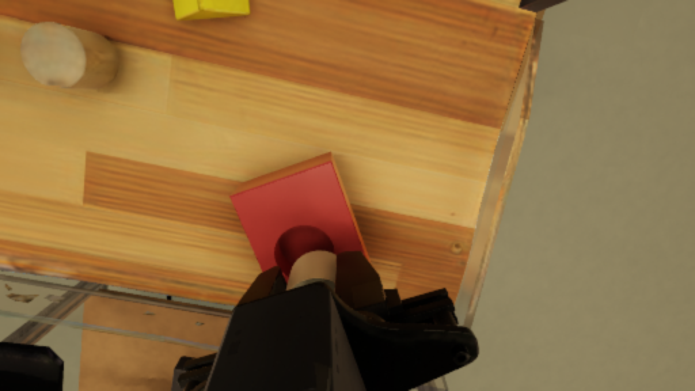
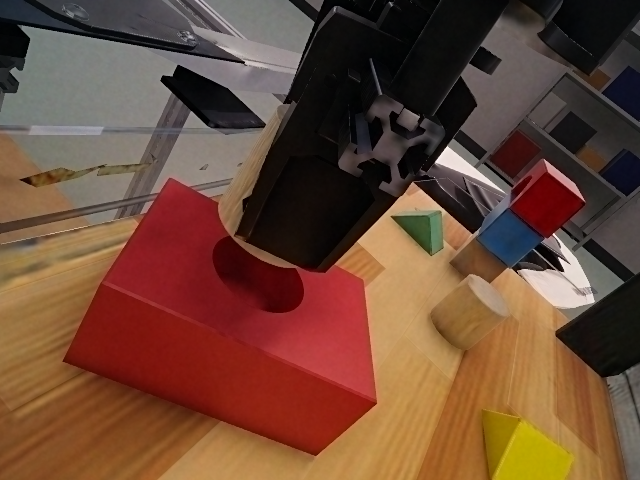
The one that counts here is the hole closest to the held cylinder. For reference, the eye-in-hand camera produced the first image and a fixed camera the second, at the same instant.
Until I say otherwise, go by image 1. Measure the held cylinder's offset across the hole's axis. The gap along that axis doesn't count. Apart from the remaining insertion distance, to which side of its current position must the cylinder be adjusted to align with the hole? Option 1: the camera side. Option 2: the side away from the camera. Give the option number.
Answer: 1

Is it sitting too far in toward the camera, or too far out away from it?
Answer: Too far out away from it

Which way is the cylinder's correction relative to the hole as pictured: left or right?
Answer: Left
